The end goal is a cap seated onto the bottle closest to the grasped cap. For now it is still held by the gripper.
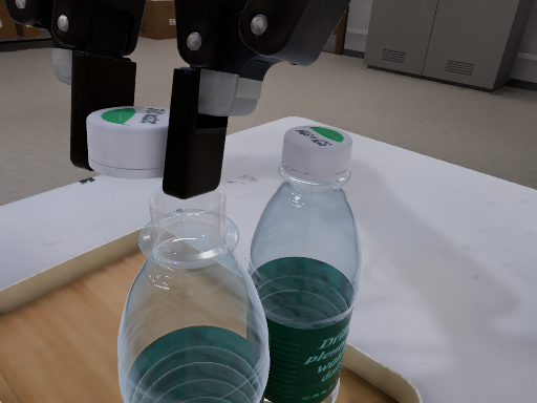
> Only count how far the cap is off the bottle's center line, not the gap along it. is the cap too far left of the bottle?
yes

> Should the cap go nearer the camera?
Yes

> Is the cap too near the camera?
No

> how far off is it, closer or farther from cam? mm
farther, 8.0 mm

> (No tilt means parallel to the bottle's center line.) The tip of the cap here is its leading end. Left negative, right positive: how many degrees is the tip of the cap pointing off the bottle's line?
-2°

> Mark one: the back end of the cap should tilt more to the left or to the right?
left

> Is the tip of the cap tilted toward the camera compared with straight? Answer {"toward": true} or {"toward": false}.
{"toward": true}

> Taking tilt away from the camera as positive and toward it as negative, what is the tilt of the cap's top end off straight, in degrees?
+5°
